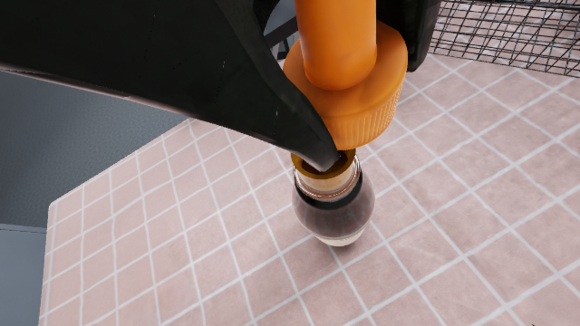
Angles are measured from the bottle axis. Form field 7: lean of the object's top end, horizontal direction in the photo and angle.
Left, 4°

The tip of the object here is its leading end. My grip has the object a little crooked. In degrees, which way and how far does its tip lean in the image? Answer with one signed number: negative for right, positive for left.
-4°

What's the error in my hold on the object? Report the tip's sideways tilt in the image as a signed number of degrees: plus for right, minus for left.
4°

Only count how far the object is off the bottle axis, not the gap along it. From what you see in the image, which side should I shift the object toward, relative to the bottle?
The left

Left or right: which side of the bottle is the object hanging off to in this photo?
right

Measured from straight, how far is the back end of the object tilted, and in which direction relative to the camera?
8°, toward the camera

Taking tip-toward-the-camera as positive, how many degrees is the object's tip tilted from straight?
-8 degrees

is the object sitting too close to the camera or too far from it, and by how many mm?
too far from the camera, 6.5 mm

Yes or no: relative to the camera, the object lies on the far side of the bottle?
Yes

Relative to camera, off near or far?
Far
